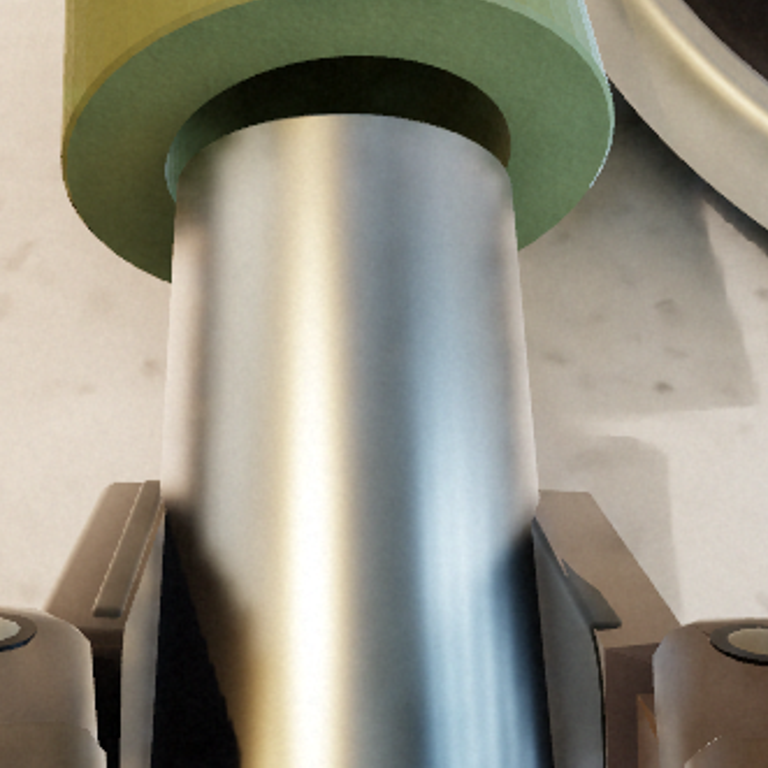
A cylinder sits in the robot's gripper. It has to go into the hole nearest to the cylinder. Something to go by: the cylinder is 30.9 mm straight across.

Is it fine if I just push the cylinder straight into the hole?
No. Swing the cylinder's rear end 6° right and 8° closer to the camera, pivoting on its leading end. Then guide it straight in.

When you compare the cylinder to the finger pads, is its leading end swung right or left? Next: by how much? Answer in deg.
0°
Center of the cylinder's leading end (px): [342, 193]
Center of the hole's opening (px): [338, 165]
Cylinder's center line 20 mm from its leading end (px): [346, 409]
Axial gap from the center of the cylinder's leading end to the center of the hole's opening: 2.9 mm
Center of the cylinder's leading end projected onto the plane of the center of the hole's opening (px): [339, 166]
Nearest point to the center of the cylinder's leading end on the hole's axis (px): [341, 191]
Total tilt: 10°
